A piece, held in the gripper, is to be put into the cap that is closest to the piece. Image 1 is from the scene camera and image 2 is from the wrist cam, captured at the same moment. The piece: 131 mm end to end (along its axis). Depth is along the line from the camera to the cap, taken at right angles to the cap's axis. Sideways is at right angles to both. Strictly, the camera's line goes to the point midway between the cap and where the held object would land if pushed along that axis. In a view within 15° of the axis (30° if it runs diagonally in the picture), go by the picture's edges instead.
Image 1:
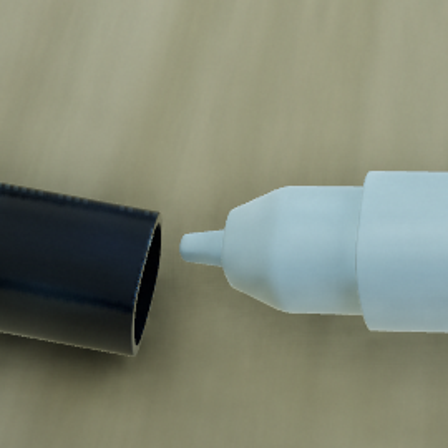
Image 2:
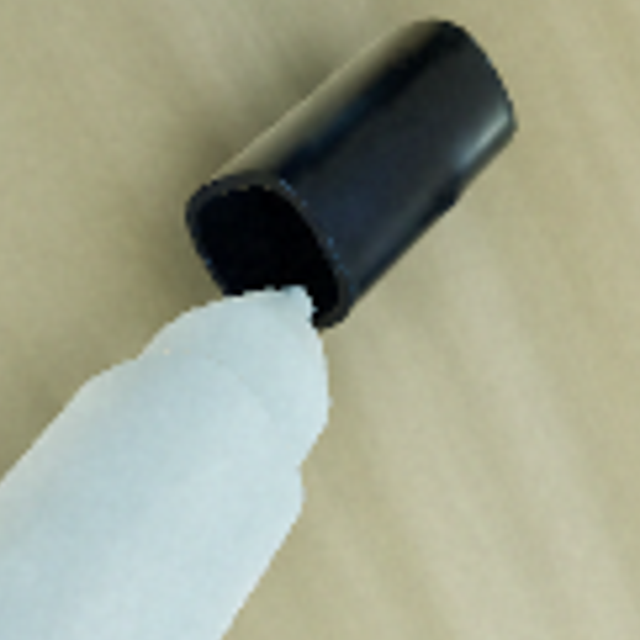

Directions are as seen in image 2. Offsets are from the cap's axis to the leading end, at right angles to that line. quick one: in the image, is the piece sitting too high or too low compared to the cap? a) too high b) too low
b
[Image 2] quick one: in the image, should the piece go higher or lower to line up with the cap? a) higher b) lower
a
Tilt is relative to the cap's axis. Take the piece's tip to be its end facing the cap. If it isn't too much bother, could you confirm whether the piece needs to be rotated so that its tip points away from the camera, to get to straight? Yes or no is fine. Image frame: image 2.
No
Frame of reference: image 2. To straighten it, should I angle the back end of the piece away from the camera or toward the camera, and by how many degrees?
Away from the camera, 14 degrees
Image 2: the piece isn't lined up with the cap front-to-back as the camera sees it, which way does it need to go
back, away from the camera
